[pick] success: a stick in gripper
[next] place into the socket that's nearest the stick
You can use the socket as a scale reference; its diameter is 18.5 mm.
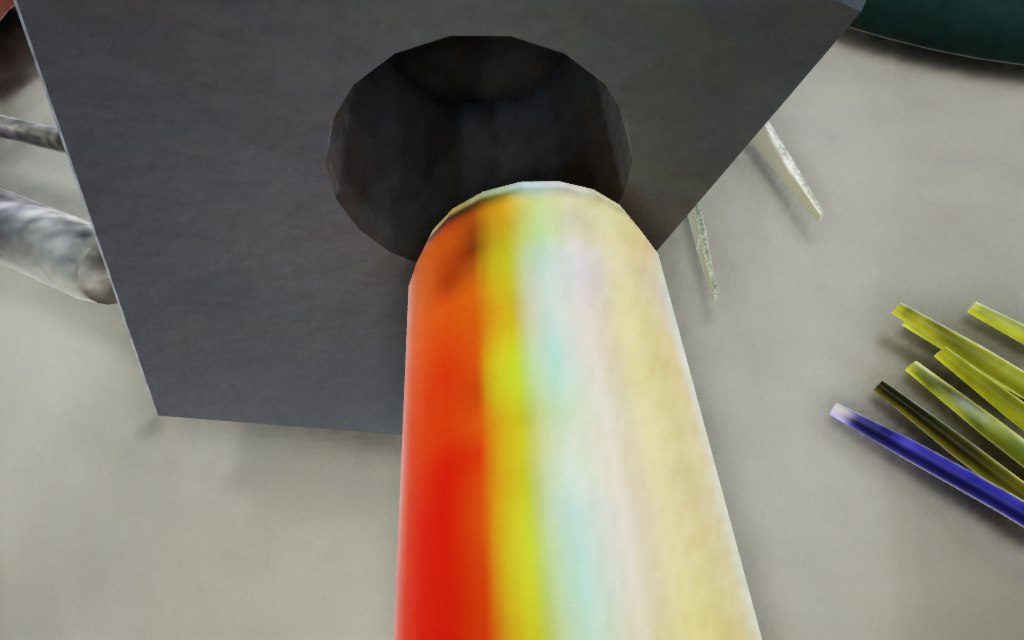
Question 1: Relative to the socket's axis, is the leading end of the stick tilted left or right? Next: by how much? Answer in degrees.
0.4° left

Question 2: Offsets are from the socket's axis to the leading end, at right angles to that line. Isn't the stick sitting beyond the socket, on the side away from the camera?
Yes

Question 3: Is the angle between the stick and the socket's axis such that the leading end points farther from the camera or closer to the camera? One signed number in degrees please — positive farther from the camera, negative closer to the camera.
-0.4

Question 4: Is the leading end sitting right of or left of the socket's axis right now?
Right

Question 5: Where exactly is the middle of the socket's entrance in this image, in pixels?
[481, 180]

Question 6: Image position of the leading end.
[531, 260]

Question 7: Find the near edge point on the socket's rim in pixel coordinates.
[464, 34]

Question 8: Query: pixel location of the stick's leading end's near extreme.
[529, 174]

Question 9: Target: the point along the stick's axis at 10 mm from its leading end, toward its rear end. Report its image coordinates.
[545, 385]

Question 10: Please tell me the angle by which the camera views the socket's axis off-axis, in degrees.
42.4

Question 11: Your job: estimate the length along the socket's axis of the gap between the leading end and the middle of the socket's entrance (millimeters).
1.0

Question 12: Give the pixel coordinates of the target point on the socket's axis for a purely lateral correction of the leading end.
[482, 190]

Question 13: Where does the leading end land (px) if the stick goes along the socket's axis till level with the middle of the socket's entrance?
[530, 250]
